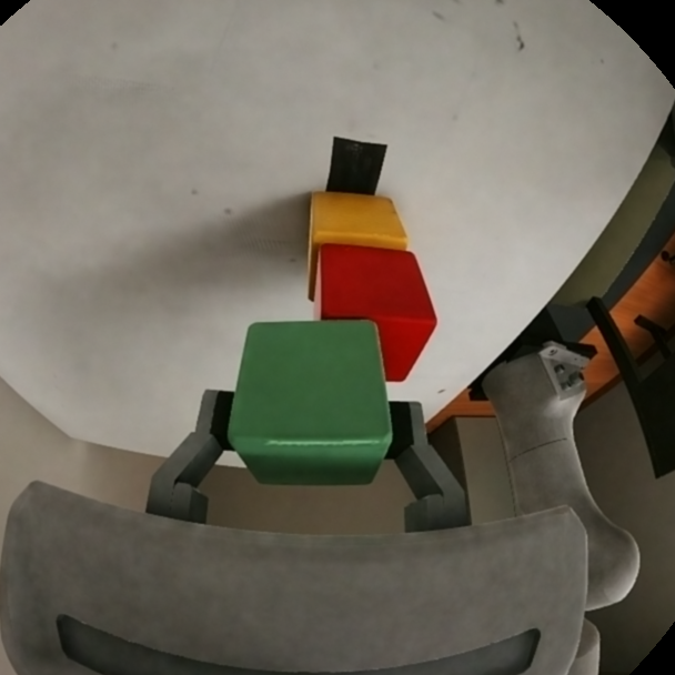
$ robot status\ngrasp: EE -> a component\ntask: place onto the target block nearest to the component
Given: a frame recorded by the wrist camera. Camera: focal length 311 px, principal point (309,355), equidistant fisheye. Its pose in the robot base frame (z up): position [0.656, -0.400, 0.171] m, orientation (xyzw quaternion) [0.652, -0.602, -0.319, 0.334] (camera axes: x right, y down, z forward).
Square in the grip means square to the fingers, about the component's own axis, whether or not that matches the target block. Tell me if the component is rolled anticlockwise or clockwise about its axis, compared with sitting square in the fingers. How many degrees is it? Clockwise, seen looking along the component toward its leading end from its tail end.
7 degrees anticlockwise
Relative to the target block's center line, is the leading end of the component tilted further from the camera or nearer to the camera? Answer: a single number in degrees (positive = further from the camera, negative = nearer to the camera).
4
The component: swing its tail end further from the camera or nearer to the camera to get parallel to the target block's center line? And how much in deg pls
4 degrees further
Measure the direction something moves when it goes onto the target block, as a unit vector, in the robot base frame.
[0.00, 0.00, -1.00]
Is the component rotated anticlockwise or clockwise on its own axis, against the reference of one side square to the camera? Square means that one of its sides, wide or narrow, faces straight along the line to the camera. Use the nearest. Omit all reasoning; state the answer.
Anticlockwise
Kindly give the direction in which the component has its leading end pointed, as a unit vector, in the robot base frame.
[-0.07, -0.01, -1.00]
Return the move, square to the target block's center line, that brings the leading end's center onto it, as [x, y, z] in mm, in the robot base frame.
[1.9, -23.9, 0.0]
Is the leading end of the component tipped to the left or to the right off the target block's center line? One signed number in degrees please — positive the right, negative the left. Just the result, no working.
0
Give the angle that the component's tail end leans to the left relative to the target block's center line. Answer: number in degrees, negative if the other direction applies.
0
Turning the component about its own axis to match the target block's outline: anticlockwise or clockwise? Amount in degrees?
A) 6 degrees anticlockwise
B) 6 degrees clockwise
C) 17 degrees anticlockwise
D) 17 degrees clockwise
B
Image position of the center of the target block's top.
(370,355)
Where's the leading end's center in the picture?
(314,359)
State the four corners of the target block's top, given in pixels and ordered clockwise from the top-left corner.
(320,314), (440,322), (404,383), (312,381)
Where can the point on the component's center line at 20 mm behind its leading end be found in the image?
(313,400)
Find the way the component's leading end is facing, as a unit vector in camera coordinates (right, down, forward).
[0.02, -0.78, 0.63]
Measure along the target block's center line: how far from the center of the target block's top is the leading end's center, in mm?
2.3 mm
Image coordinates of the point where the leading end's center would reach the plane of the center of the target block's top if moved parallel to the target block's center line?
(314,354)
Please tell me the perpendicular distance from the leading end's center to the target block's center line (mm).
24.0
